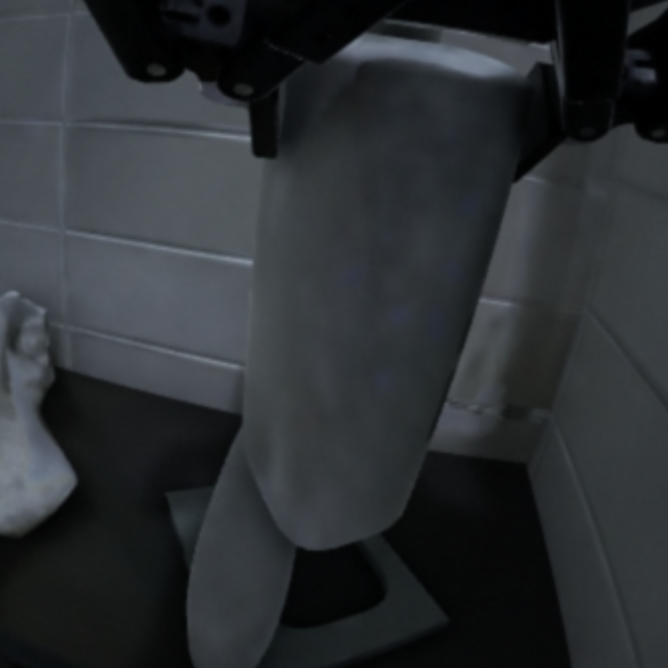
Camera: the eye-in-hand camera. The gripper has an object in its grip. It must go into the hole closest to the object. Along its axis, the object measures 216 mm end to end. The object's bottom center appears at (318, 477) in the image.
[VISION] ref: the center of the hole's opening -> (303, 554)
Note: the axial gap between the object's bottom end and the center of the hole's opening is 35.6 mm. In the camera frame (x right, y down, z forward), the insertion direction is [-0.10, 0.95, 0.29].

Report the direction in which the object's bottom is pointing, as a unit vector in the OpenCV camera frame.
[-0.09, 0.88, 0.46]
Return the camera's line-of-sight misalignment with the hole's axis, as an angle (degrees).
43°
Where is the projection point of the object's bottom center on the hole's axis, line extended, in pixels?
(313, 500)
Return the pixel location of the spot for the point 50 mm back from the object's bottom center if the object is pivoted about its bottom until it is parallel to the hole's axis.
(333, 384)
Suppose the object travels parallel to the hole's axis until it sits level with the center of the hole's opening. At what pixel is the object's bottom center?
(309, 531)
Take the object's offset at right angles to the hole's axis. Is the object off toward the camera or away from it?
away
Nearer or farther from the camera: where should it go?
nearer
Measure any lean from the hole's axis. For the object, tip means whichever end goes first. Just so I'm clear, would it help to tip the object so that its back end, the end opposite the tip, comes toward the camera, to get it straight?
No
